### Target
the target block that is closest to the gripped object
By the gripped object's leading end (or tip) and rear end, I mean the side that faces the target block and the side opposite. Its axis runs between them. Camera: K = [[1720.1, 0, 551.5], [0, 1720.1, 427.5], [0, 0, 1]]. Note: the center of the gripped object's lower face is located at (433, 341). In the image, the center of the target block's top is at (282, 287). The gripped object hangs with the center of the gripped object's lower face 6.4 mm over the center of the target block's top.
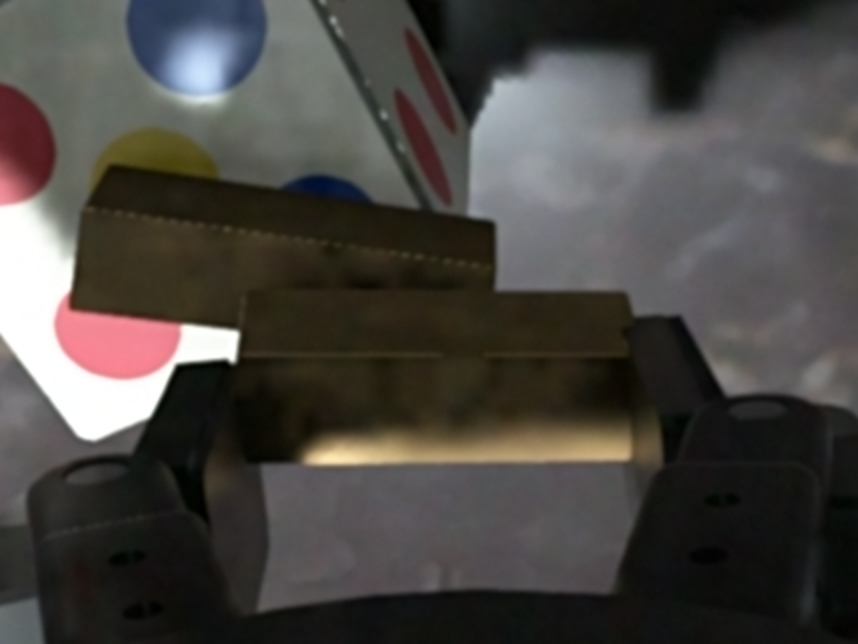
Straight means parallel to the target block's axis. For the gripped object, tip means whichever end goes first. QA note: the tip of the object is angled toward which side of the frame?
Left

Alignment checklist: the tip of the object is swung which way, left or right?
left

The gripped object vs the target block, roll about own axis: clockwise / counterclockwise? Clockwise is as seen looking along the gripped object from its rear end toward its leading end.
counterclockwise

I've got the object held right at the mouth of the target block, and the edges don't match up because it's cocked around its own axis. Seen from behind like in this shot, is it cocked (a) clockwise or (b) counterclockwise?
b

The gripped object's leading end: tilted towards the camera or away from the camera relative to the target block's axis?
towards

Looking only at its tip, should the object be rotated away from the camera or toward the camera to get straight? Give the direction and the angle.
Away from the camera, 3°

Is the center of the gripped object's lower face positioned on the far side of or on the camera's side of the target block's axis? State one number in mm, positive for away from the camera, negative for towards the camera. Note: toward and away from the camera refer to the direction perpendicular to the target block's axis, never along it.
0

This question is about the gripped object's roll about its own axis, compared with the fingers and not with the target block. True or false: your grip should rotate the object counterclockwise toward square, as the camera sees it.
True

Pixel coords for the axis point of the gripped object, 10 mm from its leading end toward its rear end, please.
(436, 387)

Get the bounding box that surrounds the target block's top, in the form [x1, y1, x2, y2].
[68, 210, 495, 361]

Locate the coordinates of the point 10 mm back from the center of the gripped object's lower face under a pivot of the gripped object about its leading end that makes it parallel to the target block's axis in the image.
(430, 383)

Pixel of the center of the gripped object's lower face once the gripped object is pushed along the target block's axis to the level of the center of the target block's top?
(435, 317)

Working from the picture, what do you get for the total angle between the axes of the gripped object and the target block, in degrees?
5
